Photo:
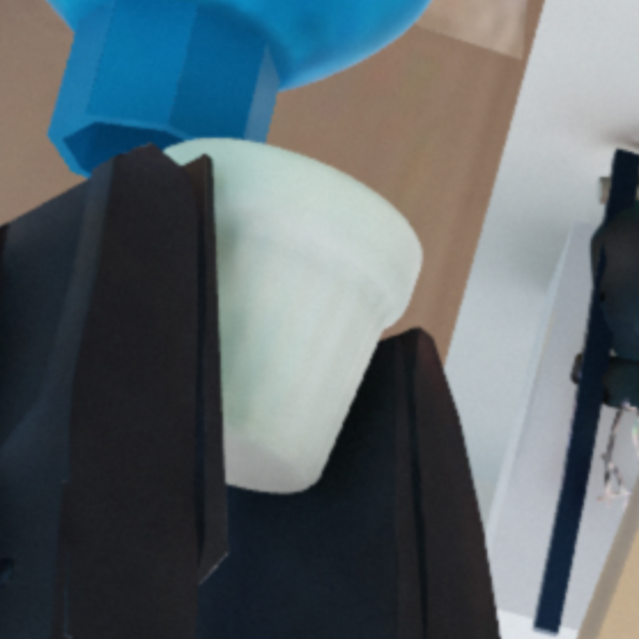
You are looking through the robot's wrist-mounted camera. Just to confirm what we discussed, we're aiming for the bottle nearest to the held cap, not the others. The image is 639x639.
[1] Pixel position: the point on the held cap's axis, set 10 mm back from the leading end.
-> [253, 308]

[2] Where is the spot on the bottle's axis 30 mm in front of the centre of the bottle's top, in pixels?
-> [76, 457]

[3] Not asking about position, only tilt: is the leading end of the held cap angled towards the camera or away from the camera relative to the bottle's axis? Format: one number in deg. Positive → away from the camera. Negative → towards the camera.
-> 0.9

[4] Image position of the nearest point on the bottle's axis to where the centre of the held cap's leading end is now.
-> [137, 218]

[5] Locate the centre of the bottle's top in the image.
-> [151, 165]

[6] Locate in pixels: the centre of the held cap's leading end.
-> [288, 210]

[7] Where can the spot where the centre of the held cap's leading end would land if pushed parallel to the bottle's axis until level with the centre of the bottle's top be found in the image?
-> [302, 153]

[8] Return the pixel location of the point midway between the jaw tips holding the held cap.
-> [219, 323]

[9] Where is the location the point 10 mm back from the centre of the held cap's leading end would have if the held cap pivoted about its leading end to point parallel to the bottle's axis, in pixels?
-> [265, 313]

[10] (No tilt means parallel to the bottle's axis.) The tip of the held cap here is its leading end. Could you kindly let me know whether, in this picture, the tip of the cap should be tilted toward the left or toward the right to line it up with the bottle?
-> The tip should be tilted toward the left.

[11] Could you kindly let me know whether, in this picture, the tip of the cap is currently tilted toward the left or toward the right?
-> The tip is tilted toward the right.

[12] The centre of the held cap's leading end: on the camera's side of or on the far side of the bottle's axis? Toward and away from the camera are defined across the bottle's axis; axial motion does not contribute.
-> camera's side

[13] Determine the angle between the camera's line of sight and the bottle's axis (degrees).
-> 67.5

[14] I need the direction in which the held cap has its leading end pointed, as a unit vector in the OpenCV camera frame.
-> [0.31, -0.90, 0.30]

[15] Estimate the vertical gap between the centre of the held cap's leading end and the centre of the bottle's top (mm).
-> 6
